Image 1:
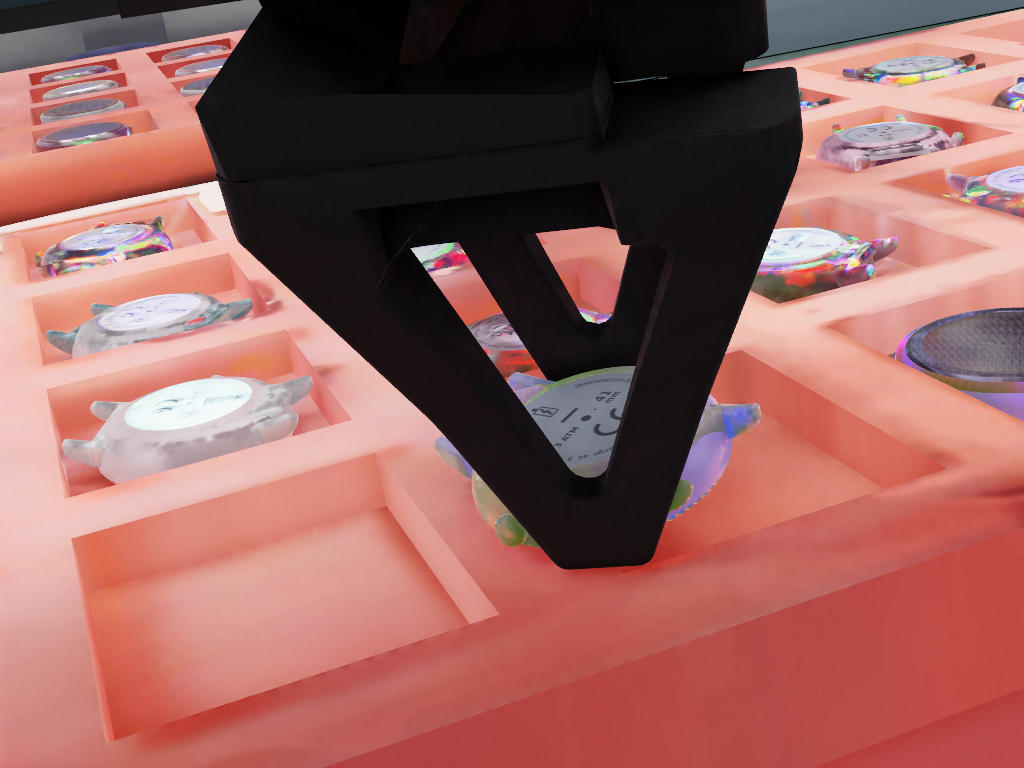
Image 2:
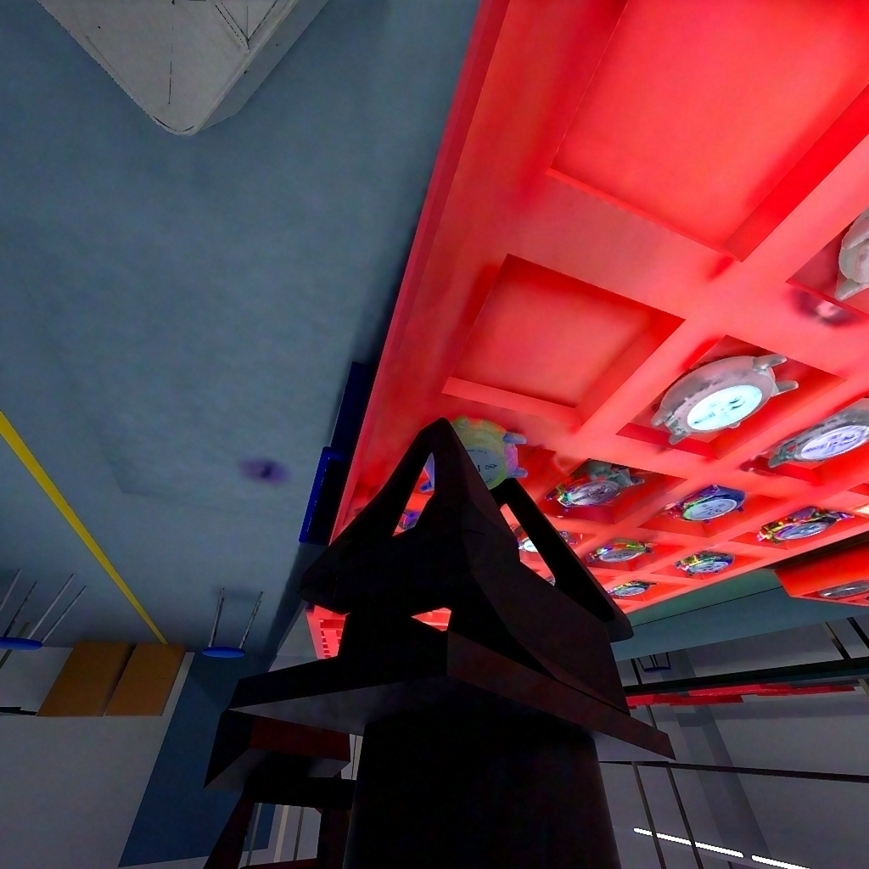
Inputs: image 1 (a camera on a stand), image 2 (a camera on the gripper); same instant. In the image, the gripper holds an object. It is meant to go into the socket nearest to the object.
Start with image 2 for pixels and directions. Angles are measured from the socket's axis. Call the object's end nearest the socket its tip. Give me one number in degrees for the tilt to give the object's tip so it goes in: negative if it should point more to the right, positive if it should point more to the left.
-2°
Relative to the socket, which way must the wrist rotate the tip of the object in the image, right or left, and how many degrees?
Right, 2 degrees
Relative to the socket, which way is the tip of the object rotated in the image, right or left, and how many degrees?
Left, 2 degrees
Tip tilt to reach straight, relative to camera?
10° toward the camera.
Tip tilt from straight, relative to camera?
10° away from the camera.
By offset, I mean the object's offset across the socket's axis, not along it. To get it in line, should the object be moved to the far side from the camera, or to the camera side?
To the far side from the camera, 24 mm.
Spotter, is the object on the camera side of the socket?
Yes
